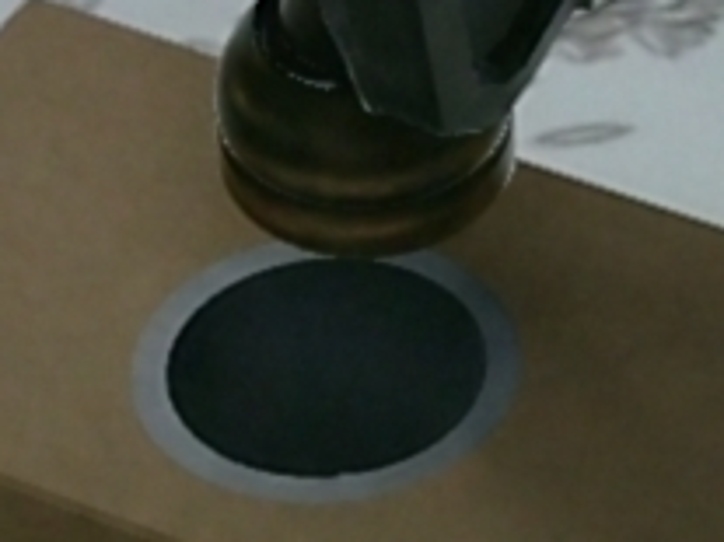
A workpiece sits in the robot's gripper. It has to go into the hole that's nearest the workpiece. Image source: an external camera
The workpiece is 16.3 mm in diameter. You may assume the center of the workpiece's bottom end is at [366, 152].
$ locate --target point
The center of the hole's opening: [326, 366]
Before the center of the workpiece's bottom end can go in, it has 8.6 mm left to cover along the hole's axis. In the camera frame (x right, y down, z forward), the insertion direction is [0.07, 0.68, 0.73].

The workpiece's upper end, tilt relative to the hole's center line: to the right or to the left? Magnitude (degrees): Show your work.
Lower end at [366, 152]
10 mm back along its center line: [360, 21]
If it were straight, that would be at [355, 10]
The difference has a component of 4.2 px to the right
At about 18.8 px/mm, that's 4.2 / 18.8 = 0.2 mm
Its upper end leans asin(0.2 / 10) = 1° that way, so its lower end points to the left
=> 1° right
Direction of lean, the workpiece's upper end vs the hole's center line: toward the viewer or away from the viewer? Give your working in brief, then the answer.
Lower end at [366, 152]
10 mm back along its center line: [360, 21]
If it were straight, that would be at [355, 10]
The difference has a component of 10.8 px toward the viewer
At about 12.13 px/mm, that's 10.8 / 12.13 = 0.9 mm
Its upper end leans asin(0.9 / 10) = 5° that way, so its lower end points away from the viewer
=> toward
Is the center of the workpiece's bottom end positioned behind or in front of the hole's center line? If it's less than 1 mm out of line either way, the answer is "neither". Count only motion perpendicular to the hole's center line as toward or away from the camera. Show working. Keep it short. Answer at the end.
Lower end at [366, 152], hole at [326, 366]
Gap along the axis ≈ 8.6 mm
Pushed straight in, it lands at [375, 270]
Its miss has a component of 91.7 px away from the viewer
Scale that way ≈ 12.31 px/mm
Offset = 91.7 / 12.31 = 7.4 mm
=> behind
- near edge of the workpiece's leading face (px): [375, 262]
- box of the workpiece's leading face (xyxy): [216, 45, 516, 262]
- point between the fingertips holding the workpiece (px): [273, 63]
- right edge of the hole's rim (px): [487, 352]
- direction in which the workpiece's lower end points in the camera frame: [0.04, 0.61, 0.79]
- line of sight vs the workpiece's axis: 44°
